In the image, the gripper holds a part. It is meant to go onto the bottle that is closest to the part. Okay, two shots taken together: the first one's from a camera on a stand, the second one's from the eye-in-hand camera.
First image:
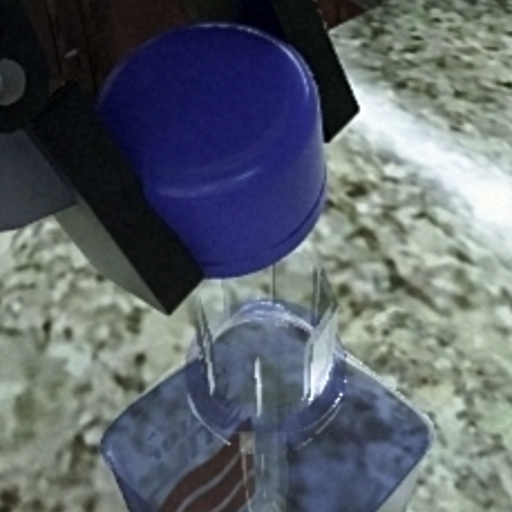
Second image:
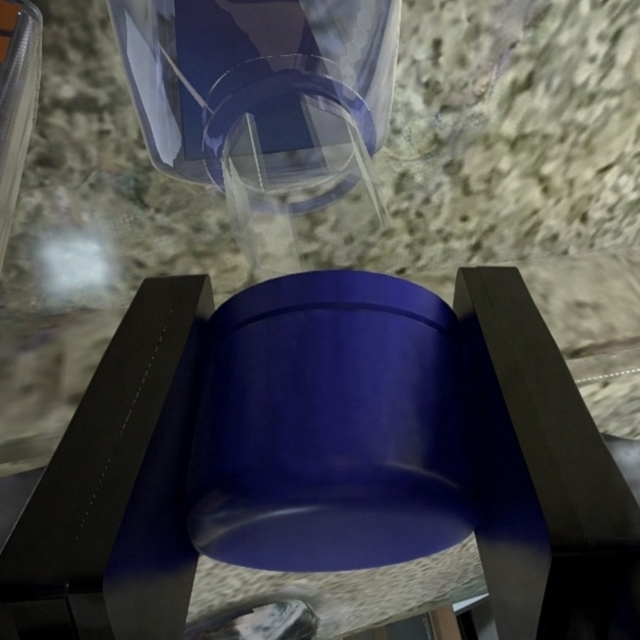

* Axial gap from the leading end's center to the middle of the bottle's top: 26.0 mm

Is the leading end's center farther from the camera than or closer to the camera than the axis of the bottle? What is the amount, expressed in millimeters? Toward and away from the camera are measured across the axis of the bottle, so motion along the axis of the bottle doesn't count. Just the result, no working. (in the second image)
6.0 mm closer

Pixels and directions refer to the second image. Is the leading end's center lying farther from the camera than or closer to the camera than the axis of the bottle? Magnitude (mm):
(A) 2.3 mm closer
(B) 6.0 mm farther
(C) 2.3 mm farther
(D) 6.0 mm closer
D
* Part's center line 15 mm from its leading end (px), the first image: (208, 128)
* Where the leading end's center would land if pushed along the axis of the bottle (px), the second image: (298, 206)

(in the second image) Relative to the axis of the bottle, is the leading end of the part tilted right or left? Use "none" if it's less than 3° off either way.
Right

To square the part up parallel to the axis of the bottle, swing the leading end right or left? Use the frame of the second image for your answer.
Left
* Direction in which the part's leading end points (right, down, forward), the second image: [-0.07, -0.76, 0.65]
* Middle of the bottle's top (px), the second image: (315, 230)
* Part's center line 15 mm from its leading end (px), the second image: (335, 468)

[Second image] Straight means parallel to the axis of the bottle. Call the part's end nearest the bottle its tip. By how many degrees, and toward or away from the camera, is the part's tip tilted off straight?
2 degrees, toward the camera.

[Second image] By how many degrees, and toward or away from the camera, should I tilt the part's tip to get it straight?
2 degrees, away from the camera.
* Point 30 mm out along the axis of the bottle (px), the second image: (361, 392)
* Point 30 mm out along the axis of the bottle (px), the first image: (262, 177)
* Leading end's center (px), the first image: (224, 187)
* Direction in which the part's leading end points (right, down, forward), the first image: [0.06, 0.38, 0.92]

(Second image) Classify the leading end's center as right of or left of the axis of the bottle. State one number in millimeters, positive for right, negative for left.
-1.6

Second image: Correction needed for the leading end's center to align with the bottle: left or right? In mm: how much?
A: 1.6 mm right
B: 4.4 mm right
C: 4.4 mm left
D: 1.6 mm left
A
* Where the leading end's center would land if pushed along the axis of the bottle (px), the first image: (231, 290)
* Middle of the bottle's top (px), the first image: (264, 299)
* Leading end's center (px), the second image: (335, 346)

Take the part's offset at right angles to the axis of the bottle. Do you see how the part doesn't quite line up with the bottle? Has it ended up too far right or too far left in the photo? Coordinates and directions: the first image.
It's ended up too far left.

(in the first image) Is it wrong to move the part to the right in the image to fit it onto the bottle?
No
